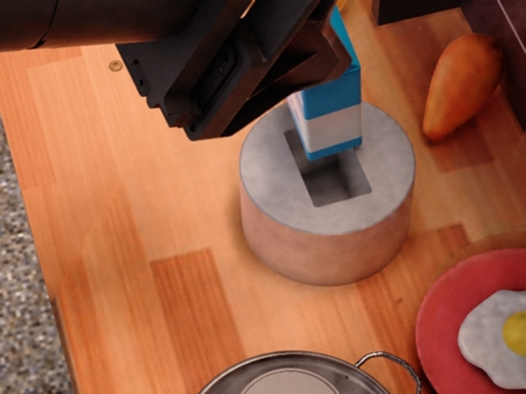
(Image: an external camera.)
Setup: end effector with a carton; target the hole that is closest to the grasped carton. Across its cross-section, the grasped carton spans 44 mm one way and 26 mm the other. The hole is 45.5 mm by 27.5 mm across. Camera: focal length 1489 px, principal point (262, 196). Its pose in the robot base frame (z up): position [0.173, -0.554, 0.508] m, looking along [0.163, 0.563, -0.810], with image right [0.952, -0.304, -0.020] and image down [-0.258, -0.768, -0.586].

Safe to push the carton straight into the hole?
Not yet. Swing the carton's top 2° right and 12° farther from the camera, pivoting on its bottom. Shift the carton 3 mm right and 23 mm closer to the camera. Then slide it straight in.
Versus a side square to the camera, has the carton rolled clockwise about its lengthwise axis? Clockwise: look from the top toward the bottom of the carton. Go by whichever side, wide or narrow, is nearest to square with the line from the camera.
no
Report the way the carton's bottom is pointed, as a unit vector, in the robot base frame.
[0.11, 0.19, -0.98]
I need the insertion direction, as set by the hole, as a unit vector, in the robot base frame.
[0.00, 0.00, -1.00]
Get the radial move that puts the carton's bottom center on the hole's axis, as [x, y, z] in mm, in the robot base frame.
[-4.9, -23.0, 0.0]
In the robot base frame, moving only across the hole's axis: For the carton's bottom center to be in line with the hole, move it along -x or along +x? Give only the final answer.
-x
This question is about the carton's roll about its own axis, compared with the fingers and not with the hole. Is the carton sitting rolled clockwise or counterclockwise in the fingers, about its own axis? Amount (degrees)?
clockwise, 7°
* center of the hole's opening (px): (327, 161)
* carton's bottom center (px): (321, 113)
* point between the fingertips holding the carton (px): (320, 21)
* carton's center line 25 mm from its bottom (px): (318, 87)
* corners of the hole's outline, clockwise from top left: (282, 131), (339, 116), (373, 192), (314, 208)
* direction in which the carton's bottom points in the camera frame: [0.07, 0.40, 0.91]
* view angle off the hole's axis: 37°
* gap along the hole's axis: 6 mm
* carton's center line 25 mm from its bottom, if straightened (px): (321, 77)
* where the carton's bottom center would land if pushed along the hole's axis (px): (320, 121)
